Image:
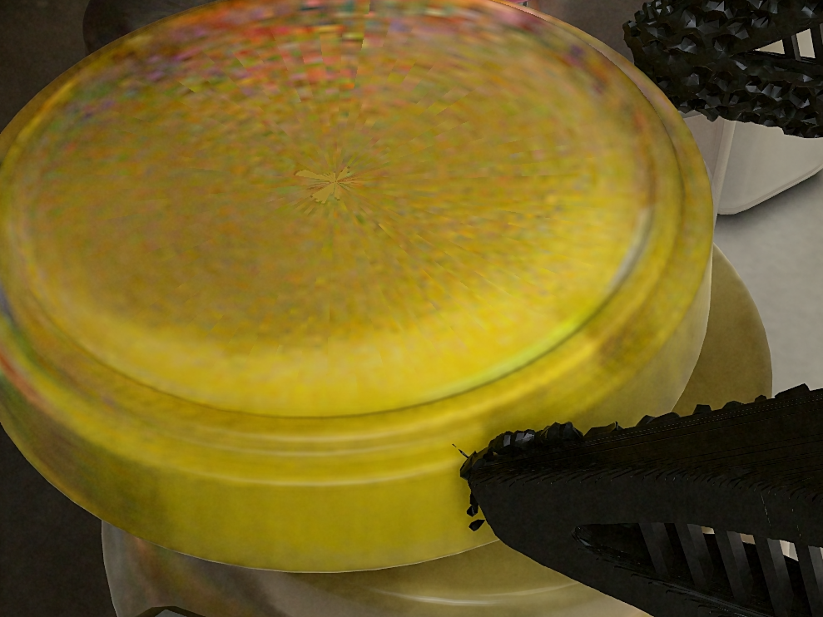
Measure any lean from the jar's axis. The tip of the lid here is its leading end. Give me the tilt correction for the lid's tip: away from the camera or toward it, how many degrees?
Away from the camera, 2°
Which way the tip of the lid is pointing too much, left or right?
It points too much to the right.
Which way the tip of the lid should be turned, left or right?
It should be turned to the left.
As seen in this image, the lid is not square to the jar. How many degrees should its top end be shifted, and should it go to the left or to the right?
3 degrees, to the right
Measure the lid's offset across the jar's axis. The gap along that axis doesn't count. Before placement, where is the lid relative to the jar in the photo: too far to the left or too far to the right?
It's too far to the left.
